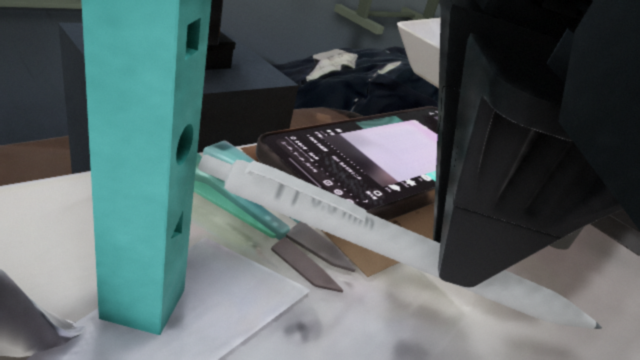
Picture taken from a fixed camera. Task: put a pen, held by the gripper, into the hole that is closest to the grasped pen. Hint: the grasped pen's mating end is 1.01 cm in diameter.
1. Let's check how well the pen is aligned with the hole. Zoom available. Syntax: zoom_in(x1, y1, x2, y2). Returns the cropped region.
zoom_in(140, 60, 330, 250)
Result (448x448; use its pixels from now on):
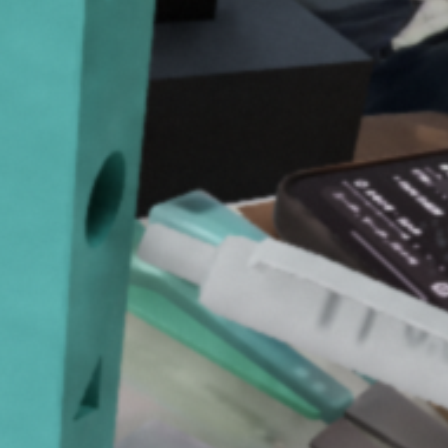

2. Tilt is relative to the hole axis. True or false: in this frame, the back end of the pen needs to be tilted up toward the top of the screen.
True

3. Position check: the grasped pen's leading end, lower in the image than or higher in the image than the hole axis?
Lower

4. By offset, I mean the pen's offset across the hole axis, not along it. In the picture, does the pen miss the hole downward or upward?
It misses downward in the picture.

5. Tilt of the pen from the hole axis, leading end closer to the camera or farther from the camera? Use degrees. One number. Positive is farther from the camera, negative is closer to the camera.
-8.8

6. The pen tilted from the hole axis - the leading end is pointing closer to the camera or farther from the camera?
Closer

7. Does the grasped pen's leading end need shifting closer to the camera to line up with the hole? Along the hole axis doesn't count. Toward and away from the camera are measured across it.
Yes

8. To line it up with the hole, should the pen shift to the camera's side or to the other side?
the camera's side
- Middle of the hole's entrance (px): [106, 199]
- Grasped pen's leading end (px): [143, 239]
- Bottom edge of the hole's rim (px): [92, 248]
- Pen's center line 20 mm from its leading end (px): [295, 303]
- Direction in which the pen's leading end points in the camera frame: [-0.91, -0.39, -0.15]
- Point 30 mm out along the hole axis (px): [357, 268]
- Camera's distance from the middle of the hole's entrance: 12.9 cm
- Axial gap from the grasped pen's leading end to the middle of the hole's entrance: 3.4 mm
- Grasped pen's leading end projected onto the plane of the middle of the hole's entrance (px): [116, 231]
